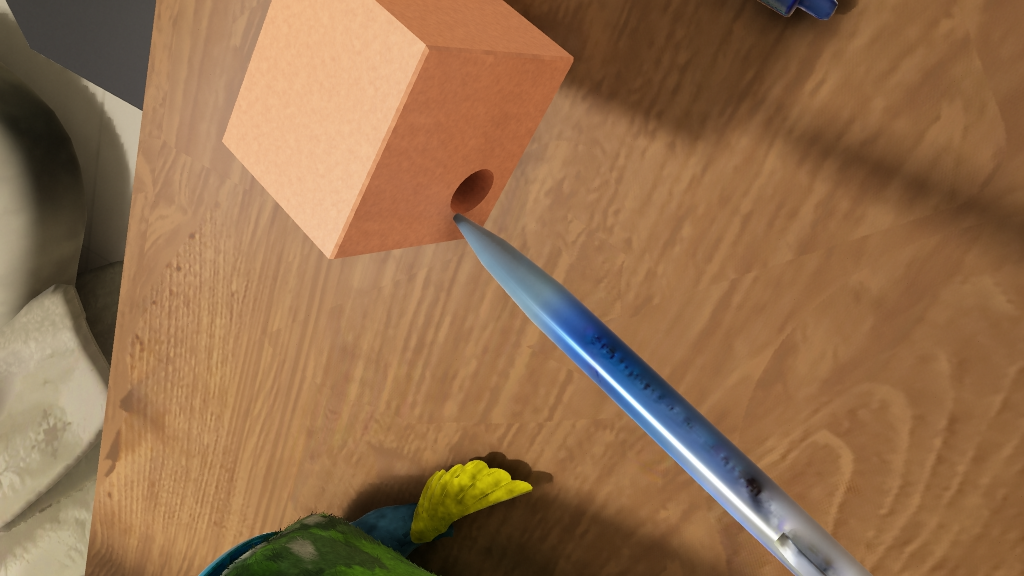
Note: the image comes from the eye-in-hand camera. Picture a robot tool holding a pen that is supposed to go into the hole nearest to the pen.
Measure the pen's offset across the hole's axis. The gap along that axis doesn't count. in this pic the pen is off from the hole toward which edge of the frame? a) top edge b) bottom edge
b
